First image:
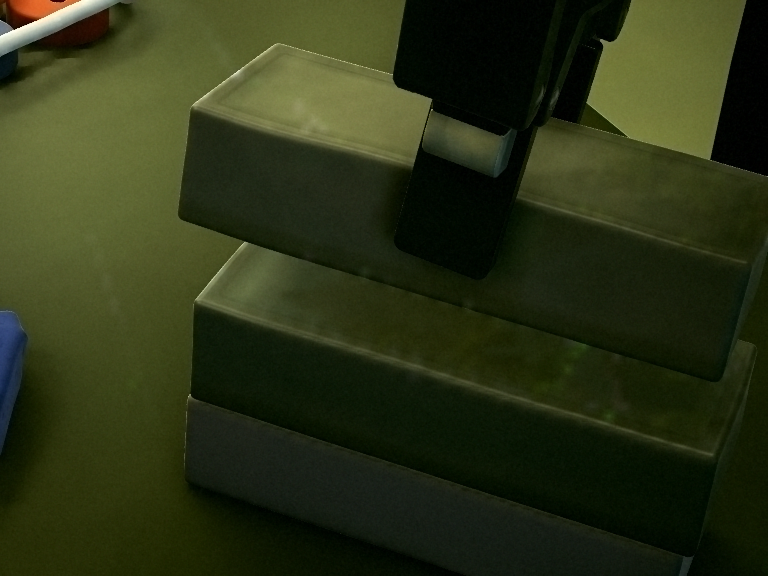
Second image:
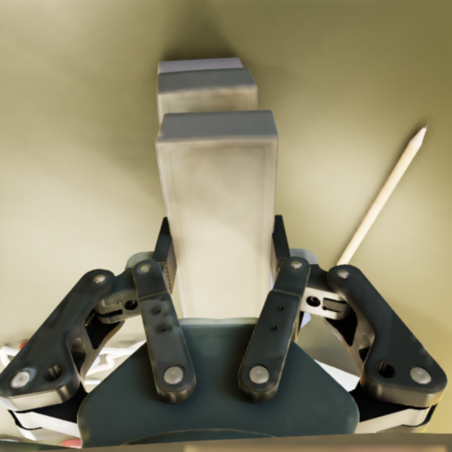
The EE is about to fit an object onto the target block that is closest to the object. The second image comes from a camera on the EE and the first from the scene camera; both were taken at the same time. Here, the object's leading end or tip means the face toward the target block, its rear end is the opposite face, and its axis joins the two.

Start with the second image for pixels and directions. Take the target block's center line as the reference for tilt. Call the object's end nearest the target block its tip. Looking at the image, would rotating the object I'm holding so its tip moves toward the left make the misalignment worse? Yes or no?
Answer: No
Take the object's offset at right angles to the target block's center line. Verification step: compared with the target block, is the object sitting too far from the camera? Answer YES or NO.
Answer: YES
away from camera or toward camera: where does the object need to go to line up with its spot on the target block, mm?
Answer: toward camera, 3.8 mm
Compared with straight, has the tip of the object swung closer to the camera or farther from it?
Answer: farther
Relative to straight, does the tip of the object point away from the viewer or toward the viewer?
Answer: away
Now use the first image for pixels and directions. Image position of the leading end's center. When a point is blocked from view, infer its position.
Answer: (470, 259)
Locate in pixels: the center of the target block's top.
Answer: (479, 322)
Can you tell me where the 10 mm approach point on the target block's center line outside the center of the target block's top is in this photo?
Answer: (485, 286)
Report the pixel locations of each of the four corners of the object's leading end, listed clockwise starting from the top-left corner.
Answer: (174, 224), (261, 151), (756, 293), (718, 389)
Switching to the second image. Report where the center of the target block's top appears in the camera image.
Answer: (213, 194)
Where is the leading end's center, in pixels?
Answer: (222, 218)
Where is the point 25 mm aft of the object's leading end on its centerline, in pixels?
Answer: (222, 248)
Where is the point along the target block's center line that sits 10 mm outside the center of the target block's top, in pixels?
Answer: (214, 204)
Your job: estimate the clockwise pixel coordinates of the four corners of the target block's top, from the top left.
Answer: (154, 92), (258, 85), (253, 264), (181, 271)
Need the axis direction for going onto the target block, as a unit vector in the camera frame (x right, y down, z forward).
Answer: [-0.12, -0.64, 0.76]
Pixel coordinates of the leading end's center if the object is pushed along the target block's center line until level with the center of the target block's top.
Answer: (219, 198)
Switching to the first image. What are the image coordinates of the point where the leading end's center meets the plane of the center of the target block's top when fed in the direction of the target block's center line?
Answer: (460, 325)
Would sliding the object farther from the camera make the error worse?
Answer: No
